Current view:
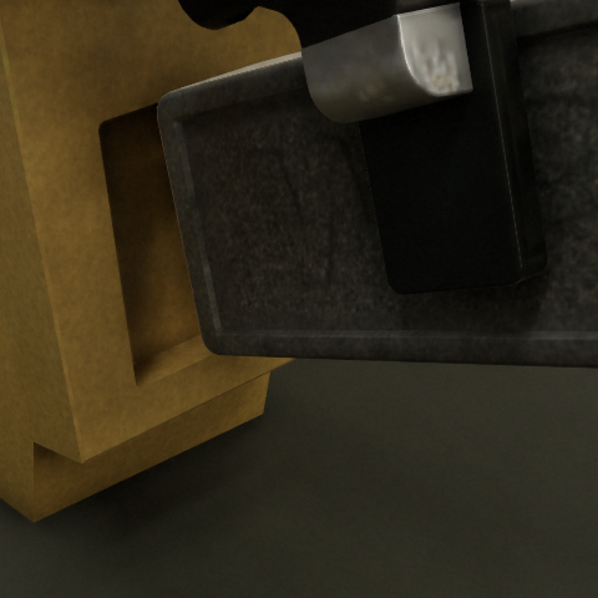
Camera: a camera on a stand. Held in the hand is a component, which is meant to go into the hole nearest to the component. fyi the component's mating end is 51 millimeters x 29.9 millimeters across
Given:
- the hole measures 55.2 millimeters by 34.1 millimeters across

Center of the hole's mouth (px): (181, 238)
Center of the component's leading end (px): (227, 211)
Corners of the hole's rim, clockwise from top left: (93, 124), (227, 78), (255, 334), (137, 390)
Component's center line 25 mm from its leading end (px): (329, 199)
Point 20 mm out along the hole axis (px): (250, 248)
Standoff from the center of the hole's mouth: 8.4 mm
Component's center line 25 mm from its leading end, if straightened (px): (324, 221)

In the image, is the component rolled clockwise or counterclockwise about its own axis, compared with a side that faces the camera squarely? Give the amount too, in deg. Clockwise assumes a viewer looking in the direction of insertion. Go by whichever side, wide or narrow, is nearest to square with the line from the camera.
11.5° counterclockwise

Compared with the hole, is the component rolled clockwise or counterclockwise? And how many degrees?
0.9° clockwise

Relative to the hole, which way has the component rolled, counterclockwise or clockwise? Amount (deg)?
0.9° clockwise

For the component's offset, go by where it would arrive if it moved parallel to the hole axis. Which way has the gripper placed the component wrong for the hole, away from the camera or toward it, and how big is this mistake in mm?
Away from the camera, 3.4 mm.

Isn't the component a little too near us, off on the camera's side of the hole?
No

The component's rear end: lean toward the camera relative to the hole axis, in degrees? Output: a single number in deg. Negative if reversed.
-1.0
